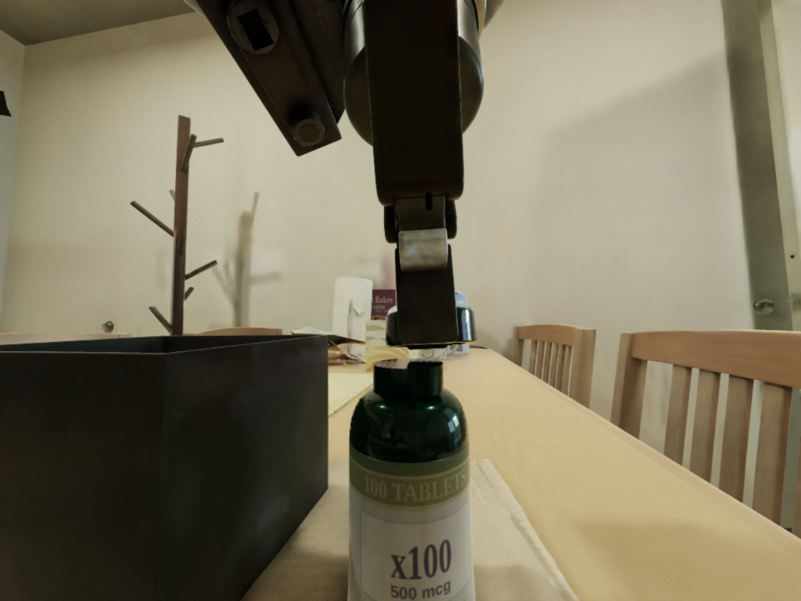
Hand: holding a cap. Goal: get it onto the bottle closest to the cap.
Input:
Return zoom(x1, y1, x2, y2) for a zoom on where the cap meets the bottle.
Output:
zoom(320, 250, 530, 460)
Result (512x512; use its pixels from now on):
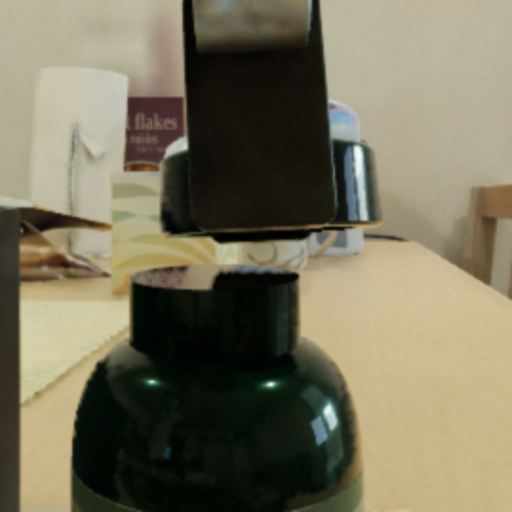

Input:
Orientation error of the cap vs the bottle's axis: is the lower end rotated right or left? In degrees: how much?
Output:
2 degrees right

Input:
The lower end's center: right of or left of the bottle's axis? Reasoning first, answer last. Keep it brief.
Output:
Lower end at [270, 231], bottle at [213, 275]
Gap along the axis ≈ 7.6 mm
Pushed straight on, it lands at [271, 274]
Its miss has a component of 57.6 px right
Scale that way ≈ 5.56 px/mm
Offset = 57.6 / 5.56 = 10.4 mm
=> Right

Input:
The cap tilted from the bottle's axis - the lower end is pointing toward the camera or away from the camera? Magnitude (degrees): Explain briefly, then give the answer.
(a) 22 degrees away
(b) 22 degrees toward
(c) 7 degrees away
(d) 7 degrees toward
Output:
If it were straight, the cap would be seen about 85° from end-on
It's seen about 92° from end-on
Its top leans 92 - 85 = 7° away from the camera, so its lower end points toward the camera
=> d
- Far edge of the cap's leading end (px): [267, 235]
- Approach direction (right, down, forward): [0.01, 1.00, -0.07]
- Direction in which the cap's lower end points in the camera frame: [0.04, 0.98, -0.19]
